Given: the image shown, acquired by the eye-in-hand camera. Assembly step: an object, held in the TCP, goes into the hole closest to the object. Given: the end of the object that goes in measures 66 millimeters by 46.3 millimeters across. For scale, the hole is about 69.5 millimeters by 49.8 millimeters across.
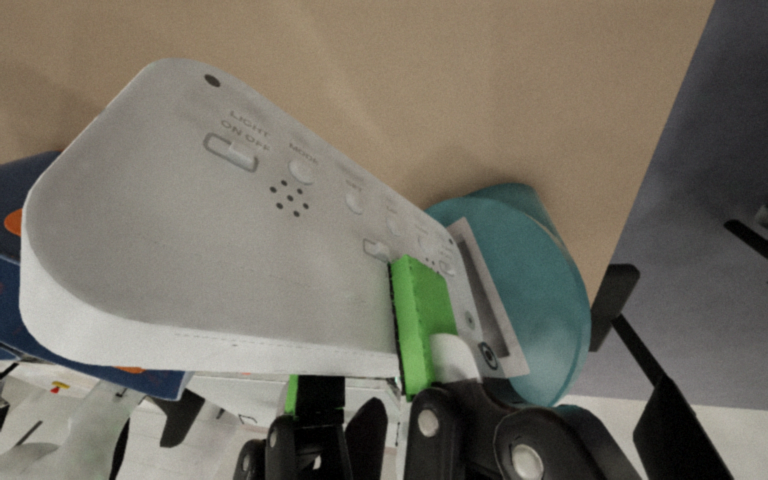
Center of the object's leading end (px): (435, 303)
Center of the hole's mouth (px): (447, 302)
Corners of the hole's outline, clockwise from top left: (404, 266), (461, 232), (511, 357), (432, 373)
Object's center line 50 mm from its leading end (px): (370, 280)
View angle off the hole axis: 34.9 degrees
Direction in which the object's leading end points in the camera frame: [0.69, 0.36, 0.63]
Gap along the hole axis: 13.8 mm
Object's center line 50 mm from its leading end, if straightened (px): (363, 303)
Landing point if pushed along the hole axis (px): (450, 304)

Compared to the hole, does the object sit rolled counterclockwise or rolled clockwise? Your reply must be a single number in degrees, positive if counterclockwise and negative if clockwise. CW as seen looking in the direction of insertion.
-1.0

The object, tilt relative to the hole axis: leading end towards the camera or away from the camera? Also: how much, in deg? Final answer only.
Away, 3.5 degrees

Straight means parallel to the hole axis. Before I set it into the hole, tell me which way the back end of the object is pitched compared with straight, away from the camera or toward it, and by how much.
Toward the camera by 3.5°

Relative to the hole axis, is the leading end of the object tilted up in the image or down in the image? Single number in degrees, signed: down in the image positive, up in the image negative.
11.1

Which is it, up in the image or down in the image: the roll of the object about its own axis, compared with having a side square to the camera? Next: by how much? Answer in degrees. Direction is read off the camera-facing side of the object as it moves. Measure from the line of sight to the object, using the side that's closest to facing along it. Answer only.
Up, 33.2 degrees

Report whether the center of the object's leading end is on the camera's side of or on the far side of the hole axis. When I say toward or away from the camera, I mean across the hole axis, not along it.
Camera's side

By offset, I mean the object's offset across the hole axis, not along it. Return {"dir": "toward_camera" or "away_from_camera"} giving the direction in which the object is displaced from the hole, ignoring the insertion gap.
{"dir": "toward_camera"}
